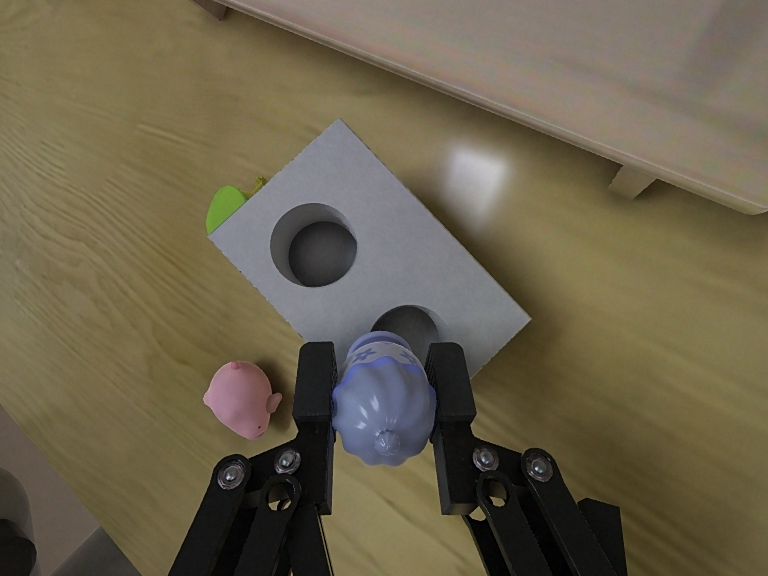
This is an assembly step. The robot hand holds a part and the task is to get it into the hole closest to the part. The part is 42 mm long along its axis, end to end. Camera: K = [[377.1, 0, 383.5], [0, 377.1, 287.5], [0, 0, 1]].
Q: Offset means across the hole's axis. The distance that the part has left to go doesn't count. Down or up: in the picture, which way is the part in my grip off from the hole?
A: down
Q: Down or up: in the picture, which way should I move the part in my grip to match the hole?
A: up
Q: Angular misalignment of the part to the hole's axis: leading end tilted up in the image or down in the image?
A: up
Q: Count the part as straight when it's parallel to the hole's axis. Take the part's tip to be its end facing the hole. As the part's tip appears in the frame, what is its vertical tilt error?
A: Tip tilted up
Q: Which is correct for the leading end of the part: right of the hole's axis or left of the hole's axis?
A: left
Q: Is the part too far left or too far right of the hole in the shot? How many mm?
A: Left, 9.4 mm
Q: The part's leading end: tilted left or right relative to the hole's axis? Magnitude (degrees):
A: left, 1 degree
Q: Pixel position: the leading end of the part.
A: [380, 363]
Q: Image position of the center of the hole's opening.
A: [410, 348]
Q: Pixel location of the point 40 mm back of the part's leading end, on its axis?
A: [387, 442]
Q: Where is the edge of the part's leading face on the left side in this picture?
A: [346, 363]
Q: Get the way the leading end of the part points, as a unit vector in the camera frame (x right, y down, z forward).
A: [-0.04, -0.18, 0.98]
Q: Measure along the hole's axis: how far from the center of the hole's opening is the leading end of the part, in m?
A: Can't tell exactly when looking along the axis: probably 0.0000 to 0.0090 m. A side view would help.
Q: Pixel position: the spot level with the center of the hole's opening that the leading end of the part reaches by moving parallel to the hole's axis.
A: [379, 360]
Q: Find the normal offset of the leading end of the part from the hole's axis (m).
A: 0.0101 m
